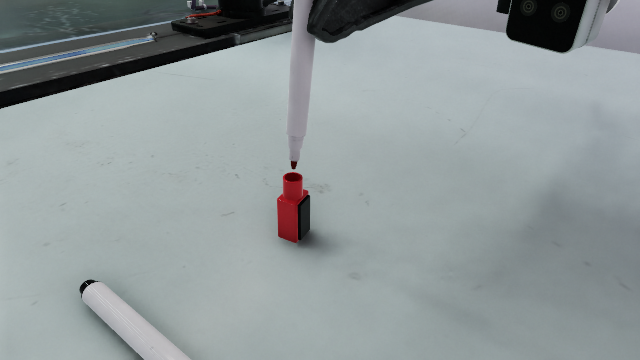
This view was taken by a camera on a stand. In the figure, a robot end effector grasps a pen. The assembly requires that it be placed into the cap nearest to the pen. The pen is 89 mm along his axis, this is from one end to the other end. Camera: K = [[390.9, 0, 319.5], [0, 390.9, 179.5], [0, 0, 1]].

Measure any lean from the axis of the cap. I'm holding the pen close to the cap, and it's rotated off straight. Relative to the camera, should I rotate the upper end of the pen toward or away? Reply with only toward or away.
toward
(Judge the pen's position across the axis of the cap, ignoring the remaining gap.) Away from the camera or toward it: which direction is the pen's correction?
Toward the camera.
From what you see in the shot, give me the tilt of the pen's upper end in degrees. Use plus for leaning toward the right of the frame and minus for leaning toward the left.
5°
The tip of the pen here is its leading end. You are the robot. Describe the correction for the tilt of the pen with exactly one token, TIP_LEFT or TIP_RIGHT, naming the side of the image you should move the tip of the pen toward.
TIP_RIGHT
